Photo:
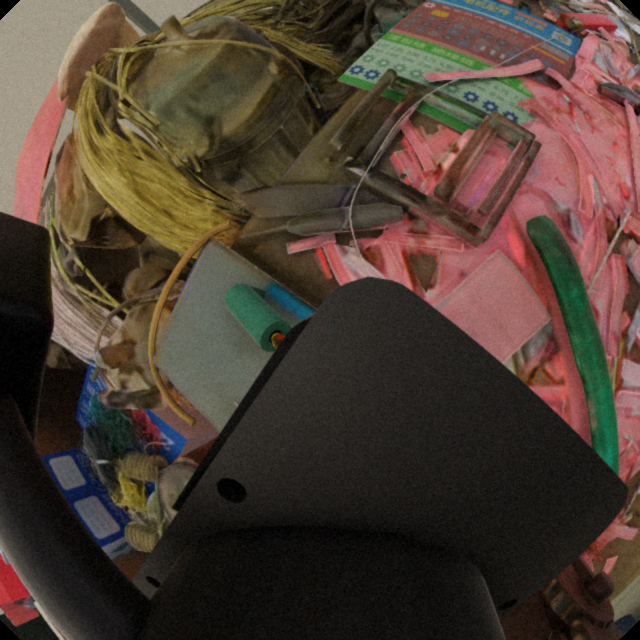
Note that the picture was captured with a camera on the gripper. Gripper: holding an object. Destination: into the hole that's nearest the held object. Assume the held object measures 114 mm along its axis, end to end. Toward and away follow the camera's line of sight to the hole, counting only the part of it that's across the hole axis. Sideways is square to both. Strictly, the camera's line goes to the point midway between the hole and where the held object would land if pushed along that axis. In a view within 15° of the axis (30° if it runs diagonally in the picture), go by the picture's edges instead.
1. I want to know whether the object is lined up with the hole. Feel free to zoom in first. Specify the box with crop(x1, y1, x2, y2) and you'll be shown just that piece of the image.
crop(240, 280, 340, 380)
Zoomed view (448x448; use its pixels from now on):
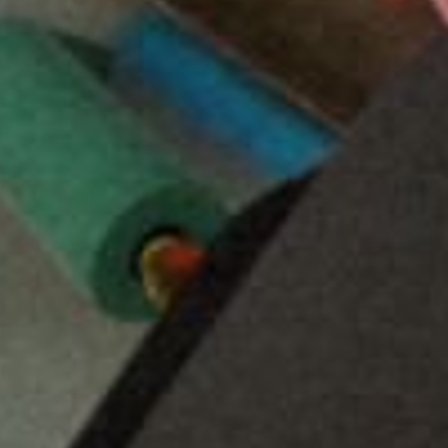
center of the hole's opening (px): [161, 254]
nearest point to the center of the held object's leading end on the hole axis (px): [177, 270]
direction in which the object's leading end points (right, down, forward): [-0.61, -0.51, 0.60]
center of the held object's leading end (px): [158, 255]
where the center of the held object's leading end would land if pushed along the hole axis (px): [142, 239]
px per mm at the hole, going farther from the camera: 4.9
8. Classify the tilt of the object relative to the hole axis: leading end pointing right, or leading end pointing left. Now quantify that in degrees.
1° right
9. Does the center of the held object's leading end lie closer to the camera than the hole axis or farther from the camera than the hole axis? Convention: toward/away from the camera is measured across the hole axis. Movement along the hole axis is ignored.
closer
